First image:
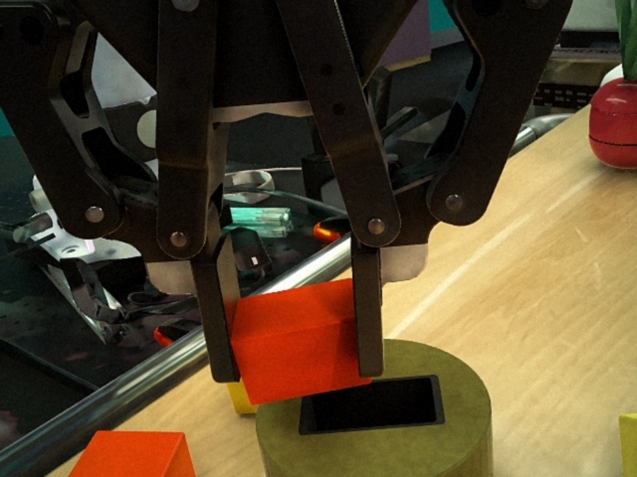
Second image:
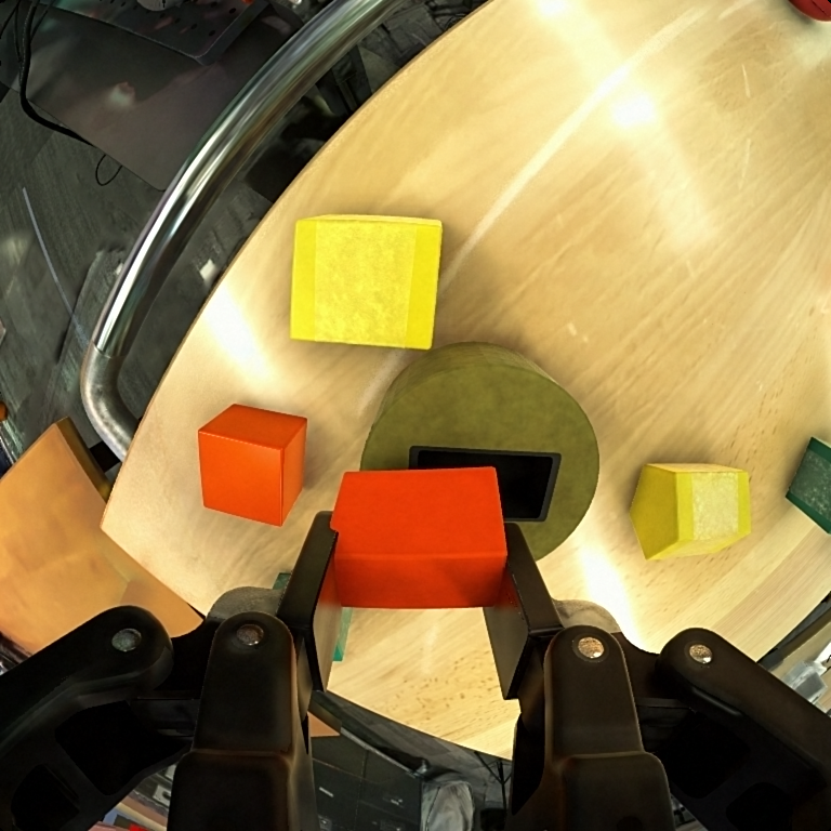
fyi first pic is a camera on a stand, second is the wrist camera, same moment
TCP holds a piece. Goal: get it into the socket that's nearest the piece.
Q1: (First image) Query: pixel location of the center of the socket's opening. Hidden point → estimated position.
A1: (370, 403)
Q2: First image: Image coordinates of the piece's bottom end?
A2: (308, 370)
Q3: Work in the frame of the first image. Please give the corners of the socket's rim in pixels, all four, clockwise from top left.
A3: (310, 387), (430, 377), (438, 421), (306, 432)
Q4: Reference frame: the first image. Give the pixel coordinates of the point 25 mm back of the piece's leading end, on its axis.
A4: (295, 317)
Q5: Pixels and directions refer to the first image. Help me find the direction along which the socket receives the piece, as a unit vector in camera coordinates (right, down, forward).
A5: [0.13, 0.90, 0.42]
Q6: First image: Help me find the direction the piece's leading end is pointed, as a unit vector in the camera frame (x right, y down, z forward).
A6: [0.13, 0.73, 0.67]
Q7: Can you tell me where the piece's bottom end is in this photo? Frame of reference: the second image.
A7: (421, 493)
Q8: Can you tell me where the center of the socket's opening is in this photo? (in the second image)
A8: (483, 486)
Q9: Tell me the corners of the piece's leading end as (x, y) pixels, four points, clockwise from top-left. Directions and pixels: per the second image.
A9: (343, 469), (495, 464), (491, 514), (357, 517)
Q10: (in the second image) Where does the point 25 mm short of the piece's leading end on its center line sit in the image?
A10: (417, 578)
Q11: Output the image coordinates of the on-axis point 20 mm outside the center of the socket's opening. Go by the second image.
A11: (492, 526)
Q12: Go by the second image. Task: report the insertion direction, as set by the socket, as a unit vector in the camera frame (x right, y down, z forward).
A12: [0.04, -0.33, 0.94]
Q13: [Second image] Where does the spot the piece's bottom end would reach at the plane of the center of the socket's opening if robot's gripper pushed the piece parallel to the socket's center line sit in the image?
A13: (422, 472)
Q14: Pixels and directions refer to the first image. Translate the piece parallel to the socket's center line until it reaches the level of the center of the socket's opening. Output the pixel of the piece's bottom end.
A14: (313, 401)
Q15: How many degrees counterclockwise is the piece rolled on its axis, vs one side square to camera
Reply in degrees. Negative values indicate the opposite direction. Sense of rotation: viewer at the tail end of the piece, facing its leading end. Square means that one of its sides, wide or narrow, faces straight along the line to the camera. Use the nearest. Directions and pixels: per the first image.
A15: -4
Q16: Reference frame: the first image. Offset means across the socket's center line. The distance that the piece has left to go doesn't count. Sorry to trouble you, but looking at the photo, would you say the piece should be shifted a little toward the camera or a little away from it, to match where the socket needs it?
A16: toward
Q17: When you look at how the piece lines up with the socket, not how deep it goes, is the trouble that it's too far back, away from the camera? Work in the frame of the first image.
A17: Yes
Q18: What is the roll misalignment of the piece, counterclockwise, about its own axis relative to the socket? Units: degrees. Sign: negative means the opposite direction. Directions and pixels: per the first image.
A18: 7
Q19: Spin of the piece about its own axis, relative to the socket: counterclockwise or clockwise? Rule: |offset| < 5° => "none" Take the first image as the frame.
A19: counterclockwise
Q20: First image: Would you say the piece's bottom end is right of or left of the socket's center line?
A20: left
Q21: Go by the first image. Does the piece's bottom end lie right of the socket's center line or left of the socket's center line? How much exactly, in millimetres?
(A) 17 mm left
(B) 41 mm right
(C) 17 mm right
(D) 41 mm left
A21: A
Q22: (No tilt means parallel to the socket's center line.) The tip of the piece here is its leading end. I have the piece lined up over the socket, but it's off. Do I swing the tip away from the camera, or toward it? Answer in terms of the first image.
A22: Toward the camera.
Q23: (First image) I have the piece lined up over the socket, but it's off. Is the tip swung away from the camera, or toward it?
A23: Away from the camera.
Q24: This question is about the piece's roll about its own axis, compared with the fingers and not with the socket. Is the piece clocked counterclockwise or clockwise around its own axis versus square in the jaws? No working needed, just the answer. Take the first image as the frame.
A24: counterclockwise
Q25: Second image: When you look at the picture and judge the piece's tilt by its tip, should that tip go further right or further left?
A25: The tip should go further left.
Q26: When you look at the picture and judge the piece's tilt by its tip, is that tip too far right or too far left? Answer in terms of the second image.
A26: The tip is too far right.
